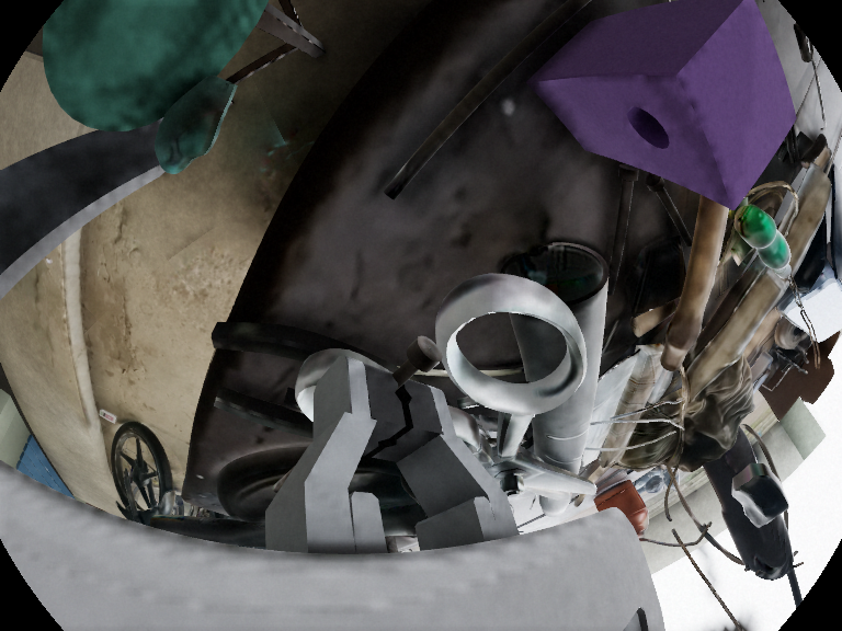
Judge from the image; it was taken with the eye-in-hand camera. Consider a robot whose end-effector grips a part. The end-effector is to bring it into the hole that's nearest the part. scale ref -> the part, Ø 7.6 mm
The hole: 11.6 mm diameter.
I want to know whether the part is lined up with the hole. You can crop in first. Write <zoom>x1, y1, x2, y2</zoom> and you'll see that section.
<zoom>240, 80, 680, 520</zoom>
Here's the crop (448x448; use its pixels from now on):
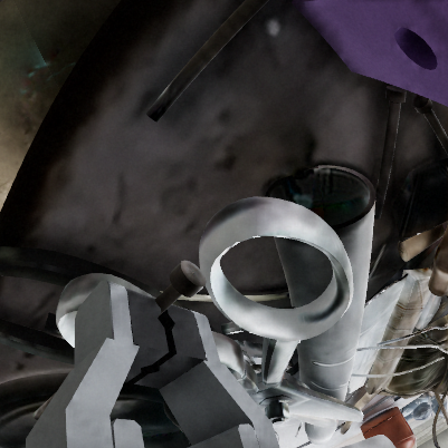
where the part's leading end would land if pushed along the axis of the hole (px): [417, 45]
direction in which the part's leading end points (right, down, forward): [0.63, -0.66, -0.41]
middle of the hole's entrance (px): [415, 48]
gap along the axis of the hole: 70.9 mm
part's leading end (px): [193, 273]

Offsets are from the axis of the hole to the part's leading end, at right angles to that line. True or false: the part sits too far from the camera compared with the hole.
False

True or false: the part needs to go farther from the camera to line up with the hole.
True
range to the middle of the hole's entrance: 8.0 cm

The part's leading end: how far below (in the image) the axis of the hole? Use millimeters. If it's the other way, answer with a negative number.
-0.2
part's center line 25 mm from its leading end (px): [133, 329]
